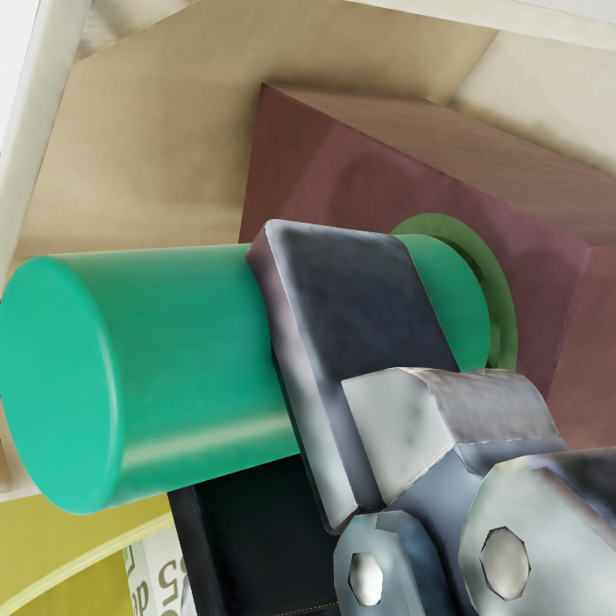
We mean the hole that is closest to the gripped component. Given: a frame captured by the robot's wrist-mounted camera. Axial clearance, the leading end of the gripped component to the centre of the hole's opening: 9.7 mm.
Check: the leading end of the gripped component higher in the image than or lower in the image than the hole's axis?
higher

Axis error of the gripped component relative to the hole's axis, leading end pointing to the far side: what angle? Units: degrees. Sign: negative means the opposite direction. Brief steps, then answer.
If it were straight, the gripped component would be seen about 50° from end-on
It's seen about 44° from end-on
Its rear end leans 50 - 44 = 6° to the near side, so its leading end points to the far side
Answer: 6

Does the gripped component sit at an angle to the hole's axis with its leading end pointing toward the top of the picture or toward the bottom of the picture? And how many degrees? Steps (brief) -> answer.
Leading end at (423, 322)
50 mm back along its center line: (137, 380)
If it were straight, that would be at (114, 362)
The difference has a component of 20.6 px toward the bottom of the picture
At about 8.3 px/mm, that's 20.6 / 8.3 = 2.5 mm
Its rear end leans asin(2.5 / 50) = 3° that way, so its leading end points toward the top of the picture
Answer: up, 3°

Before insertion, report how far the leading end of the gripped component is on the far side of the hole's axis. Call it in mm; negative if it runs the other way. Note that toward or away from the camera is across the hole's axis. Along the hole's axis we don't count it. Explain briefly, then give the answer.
Leading end at (423, 322), hole at (432, 331)
Gap along the axis ≈ 9.7 mm
Pushed straight in, it lands at (467, 317)
Its miss has a component of 36.2 px to the near side
Scale that way ≈ 3.86 px/mm
Offset = 36.2 / 3.86 = 9.4 mm
Answer: -9.4

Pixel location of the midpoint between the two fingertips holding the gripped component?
(266, 312)

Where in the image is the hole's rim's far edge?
(375, 338)

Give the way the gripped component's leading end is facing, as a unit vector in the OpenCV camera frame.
[0.66, -0.12, 0.74]

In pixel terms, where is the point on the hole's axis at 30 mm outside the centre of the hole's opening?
(285, 351)

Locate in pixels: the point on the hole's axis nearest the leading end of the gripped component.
(389, 337)
